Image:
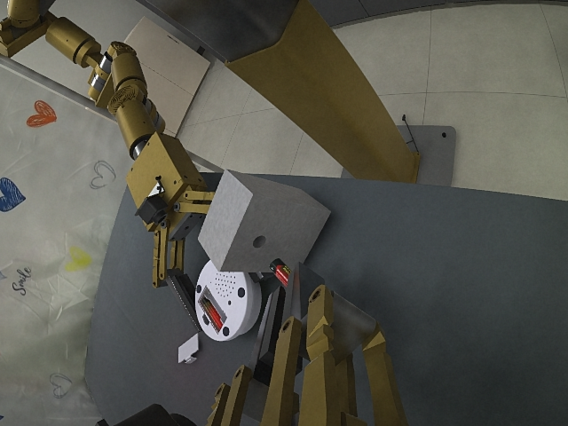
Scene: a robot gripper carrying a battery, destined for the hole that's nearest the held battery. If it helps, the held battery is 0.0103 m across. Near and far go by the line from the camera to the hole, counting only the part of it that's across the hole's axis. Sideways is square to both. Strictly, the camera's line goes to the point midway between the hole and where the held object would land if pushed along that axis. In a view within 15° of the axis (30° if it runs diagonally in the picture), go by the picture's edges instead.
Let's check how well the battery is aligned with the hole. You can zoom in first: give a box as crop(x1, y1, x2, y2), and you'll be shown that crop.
crop(220, 210, 320, 310)
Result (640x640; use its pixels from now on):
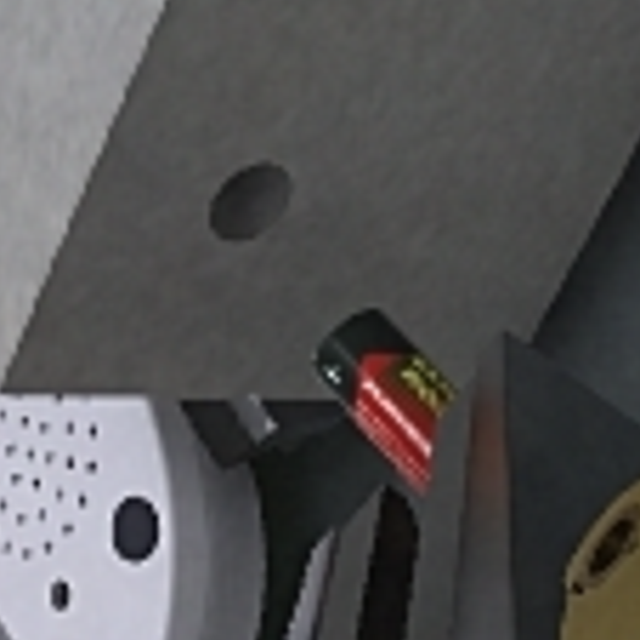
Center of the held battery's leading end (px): (341, 334)
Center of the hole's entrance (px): (250, 203)
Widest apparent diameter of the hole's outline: 96 px
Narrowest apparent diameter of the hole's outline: 64 px
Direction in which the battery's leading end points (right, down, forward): [-0.63, -0.59, 0.50]
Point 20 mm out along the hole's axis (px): (342, 305)
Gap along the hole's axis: 20 mm
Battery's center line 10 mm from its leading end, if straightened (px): (391, 390)
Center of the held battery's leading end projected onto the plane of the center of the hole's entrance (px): (250, 231)
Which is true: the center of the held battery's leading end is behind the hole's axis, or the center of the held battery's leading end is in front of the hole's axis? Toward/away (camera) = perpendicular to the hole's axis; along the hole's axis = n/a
Behind
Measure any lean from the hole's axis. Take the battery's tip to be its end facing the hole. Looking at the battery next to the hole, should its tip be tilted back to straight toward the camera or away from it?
Its tip should be tilted back away from the camera.
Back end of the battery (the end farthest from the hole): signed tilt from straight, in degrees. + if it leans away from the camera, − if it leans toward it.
12°
